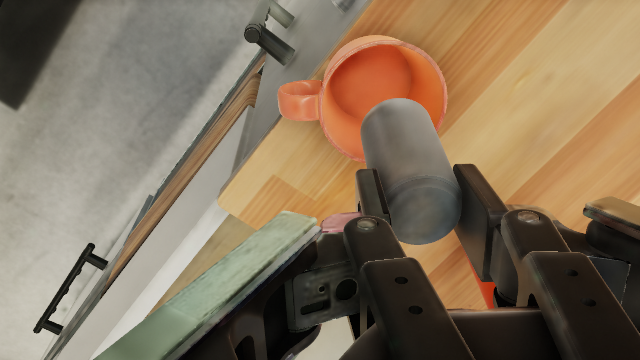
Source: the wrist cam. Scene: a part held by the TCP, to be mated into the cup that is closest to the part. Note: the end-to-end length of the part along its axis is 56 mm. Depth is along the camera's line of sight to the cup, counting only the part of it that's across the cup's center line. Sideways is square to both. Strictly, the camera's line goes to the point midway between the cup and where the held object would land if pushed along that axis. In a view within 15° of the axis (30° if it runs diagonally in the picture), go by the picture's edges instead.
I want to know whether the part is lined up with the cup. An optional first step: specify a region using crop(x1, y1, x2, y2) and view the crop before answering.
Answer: crop(210, 0, 490, 280)
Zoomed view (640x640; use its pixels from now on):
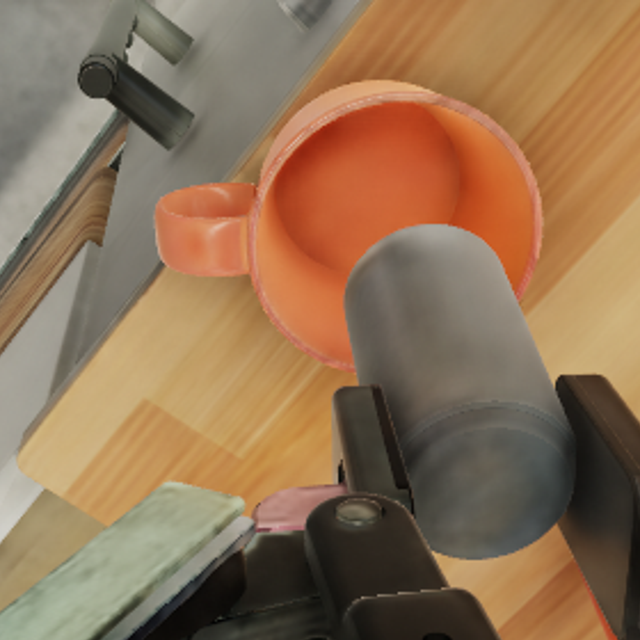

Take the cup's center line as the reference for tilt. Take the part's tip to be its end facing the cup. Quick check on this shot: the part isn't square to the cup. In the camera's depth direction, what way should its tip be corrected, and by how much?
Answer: Away from the camera, 6.6°

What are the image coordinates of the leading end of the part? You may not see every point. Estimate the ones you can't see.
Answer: [424, 296]

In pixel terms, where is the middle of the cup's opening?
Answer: [395, 242]

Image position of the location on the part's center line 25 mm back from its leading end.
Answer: [448, 375]

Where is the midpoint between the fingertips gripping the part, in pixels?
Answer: [466, 440]

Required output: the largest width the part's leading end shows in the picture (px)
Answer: 165

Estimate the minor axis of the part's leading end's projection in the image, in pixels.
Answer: 139

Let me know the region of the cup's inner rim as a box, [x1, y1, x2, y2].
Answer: [257, 103, 532, 368]

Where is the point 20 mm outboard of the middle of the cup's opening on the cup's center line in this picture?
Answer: [413, 278]

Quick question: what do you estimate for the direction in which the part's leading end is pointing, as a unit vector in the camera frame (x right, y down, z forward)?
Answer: [-0.03, -0.57, 0.82]

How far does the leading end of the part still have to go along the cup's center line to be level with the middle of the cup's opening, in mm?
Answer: 29.4 mm

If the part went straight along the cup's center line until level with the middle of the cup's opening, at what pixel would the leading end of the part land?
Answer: [396, 241]
